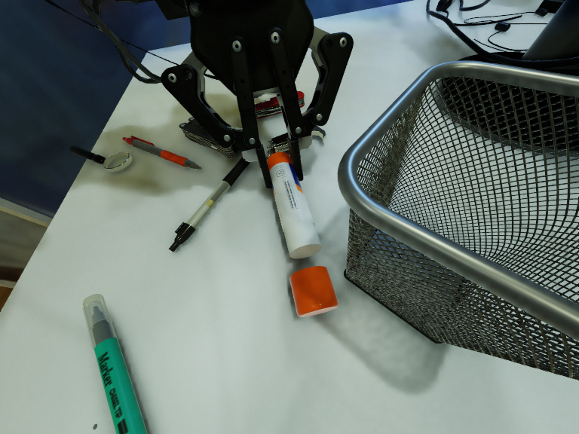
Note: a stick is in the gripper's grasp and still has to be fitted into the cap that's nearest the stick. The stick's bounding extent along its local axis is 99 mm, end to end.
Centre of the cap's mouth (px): (308, 273)
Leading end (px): (305, 251)
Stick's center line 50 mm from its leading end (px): (290, 199)
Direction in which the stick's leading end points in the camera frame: [0.23, 0.82, -0.52]
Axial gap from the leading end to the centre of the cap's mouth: 15.6 mm
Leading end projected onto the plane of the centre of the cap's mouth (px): (311, 272)
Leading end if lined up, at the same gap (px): (302, 253)
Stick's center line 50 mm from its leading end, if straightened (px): (291, 200)
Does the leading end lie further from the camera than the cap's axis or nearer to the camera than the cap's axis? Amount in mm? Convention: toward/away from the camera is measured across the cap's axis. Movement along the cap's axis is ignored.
Can't tell exactly from this view: somewhere between 7.0 mm nearer and 4.0 mm further. I'd look again from closer, or from another side.
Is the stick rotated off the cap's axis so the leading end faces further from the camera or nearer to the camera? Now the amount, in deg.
Further, 1.3 degrees
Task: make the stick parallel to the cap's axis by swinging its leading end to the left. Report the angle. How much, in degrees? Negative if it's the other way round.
0.8
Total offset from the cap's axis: 3.1 mm
